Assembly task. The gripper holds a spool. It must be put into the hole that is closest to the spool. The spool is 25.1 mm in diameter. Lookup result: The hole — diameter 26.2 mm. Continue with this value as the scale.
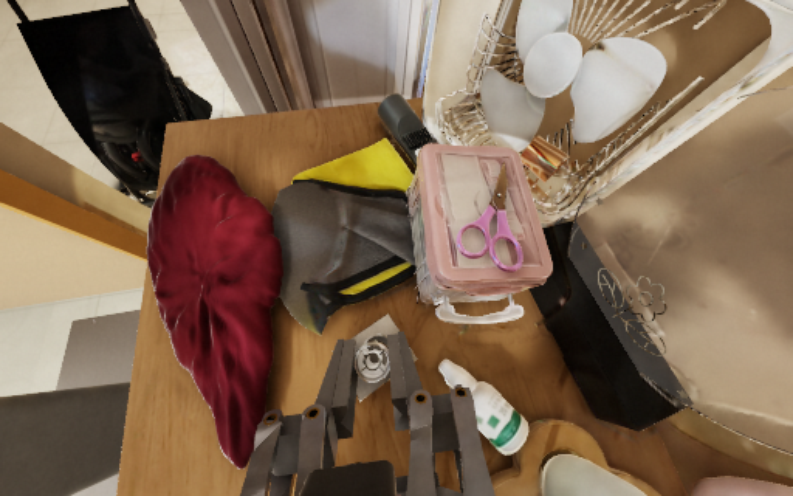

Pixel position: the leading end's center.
(374, 357)
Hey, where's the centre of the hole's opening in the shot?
(378, 351)
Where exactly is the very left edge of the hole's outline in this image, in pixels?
(361, 351)
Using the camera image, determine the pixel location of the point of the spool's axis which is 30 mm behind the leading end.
(372, 361)
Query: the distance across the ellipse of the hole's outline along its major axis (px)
36 px
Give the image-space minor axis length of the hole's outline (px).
33 px
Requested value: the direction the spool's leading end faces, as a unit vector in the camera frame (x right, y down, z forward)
[-0.03, 0.31, 0.95]
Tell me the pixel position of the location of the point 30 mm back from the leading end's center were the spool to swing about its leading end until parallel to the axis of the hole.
(373, 357)
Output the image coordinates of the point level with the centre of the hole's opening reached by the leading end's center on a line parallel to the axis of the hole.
(375, 357)
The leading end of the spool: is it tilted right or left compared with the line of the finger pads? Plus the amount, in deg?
left, 1 degree
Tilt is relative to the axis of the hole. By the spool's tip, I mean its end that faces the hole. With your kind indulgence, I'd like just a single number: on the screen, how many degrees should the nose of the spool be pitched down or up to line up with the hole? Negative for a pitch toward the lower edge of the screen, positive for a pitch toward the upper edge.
-4°
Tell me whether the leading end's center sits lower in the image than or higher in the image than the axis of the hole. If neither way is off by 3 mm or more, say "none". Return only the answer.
lower
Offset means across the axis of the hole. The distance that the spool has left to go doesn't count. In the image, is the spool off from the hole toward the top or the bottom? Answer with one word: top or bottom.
bottom
